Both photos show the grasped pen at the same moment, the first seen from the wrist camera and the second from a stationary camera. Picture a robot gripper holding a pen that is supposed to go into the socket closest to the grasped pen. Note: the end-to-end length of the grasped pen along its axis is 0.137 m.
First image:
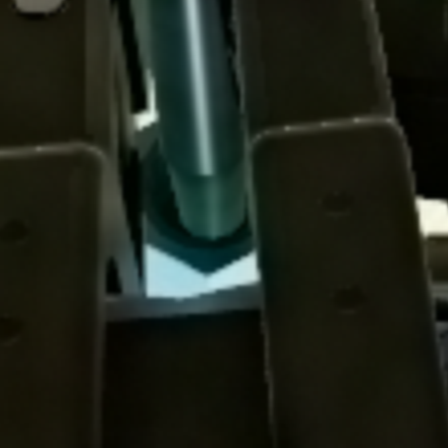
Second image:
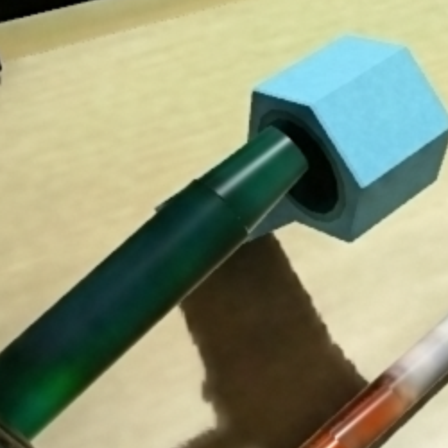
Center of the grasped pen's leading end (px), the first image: (213, 214)
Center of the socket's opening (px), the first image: (209, 182)
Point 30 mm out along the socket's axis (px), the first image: (197, 76)
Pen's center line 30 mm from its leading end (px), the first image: (196, 52)
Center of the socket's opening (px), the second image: (300, 166)
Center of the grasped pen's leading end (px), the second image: (288, 147)
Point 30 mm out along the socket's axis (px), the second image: (143, 269)
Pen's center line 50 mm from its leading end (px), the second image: (26, 386)
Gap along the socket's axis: 2.6 mm
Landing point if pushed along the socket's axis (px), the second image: (301, 139)
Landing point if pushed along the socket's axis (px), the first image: (214, 222)
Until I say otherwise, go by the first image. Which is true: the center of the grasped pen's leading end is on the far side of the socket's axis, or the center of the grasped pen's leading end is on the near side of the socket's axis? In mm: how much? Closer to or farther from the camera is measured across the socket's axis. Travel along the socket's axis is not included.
Near side, 6.1 mm
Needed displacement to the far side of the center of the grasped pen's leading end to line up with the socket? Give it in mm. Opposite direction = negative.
+6.1
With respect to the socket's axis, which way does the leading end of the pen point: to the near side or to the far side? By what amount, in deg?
Near side, 17.2°
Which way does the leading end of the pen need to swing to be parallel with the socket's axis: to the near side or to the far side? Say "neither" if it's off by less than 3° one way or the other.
Far side
